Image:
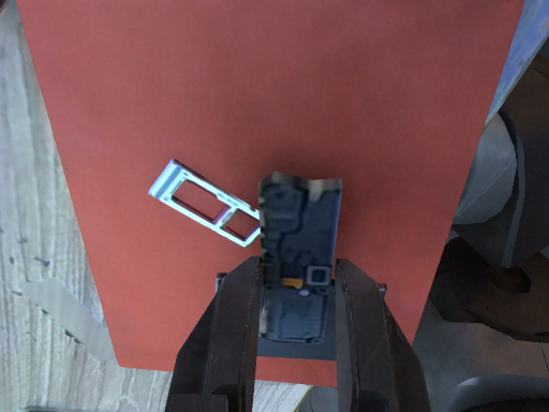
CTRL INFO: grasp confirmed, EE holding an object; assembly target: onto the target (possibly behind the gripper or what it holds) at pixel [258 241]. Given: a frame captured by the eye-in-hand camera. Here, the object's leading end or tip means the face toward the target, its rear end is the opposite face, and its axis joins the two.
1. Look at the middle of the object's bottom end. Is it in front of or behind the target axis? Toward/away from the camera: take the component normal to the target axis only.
In front

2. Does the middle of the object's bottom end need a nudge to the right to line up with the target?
No

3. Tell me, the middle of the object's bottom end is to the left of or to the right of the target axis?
Right

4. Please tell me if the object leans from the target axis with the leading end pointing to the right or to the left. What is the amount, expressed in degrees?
Left, 1°

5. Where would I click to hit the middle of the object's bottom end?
(295, 265)

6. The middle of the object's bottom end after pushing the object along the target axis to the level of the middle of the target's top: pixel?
(297, 232)
